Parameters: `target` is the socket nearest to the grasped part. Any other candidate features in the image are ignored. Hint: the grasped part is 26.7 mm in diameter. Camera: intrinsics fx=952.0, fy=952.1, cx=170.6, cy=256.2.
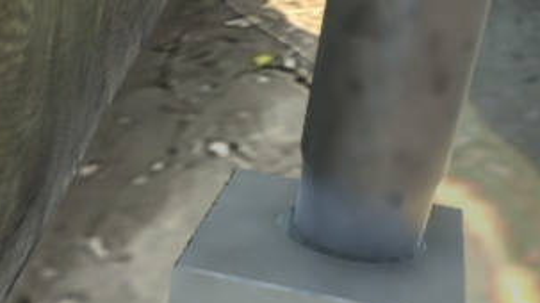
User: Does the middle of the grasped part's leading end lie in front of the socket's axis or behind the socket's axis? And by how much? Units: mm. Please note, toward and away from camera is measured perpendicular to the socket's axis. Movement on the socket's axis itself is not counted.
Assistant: 2 mm in front

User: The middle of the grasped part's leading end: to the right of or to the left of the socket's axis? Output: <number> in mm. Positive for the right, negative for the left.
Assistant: 1
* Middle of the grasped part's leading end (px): (357, 228)
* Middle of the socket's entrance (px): (351, 230)
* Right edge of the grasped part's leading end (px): (421, 241)
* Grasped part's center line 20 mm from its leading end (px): (378, 129)
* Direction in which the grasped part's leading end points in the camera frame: [-0.11, 0.89, 0.45]
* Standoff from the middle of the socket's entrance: 1 mm
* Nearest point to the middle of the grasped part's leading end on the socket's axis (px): (352, 224)
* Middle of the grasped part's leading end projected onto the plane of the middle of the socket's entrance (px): (356, 235)
